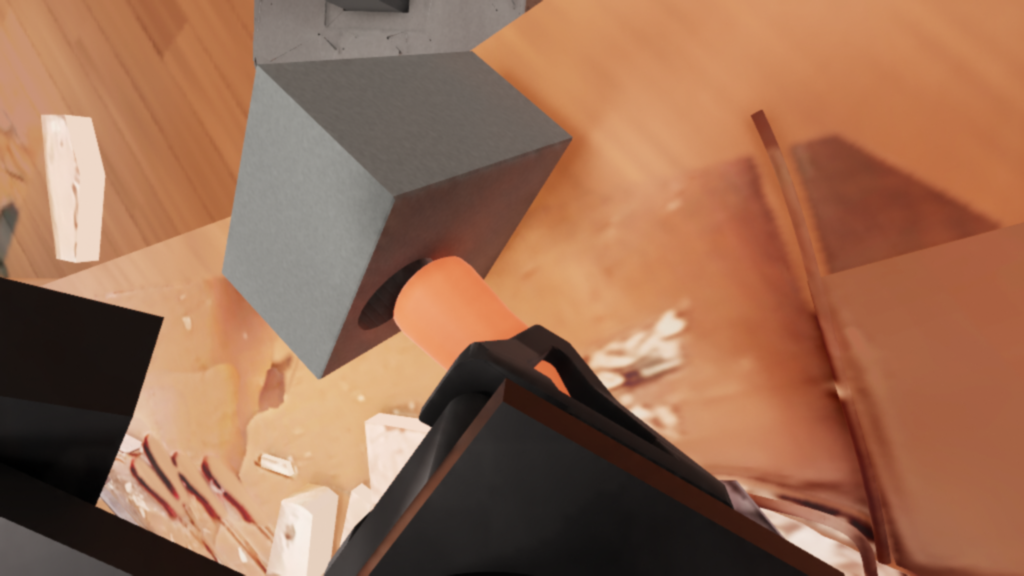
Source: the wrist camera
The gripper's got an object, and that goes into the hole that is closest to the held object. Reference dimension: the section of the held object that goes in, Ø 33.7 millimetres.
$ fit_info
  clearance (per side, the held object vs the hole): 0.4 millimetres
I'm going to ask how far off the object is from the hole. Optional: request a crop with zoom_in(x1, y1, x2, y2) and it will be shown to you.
zoom_in(360, 170, 580, 390)
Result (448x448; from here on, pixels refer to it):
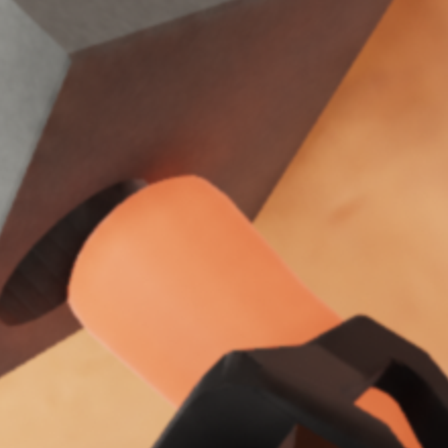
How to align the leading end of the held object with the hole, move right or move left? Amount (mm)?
8.9 mm left
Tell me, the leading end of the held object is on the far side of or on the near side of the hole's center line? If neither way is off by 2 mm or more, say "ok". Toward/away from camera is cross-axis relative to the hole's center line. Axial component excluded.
far side
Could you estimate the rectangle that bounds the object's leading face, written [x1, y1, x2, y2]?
[64, 171, 201, 306]
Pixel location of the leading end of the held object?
(135, 240)
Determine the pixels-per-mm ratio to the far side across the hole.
1.9
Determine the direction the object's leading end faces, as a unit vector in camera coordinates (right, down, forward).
[-0.69, -0.63, 0.34]
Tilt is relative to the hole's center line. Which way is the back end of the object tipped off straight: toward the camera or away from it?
The back end is tipped toward the camera.
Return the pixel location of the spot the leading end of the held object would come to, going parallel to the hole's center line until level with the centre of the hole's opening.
(119, 225)
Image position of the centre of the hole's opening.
(76, 253)
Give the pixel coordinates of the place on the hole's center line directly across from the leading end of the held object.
(91, 269)
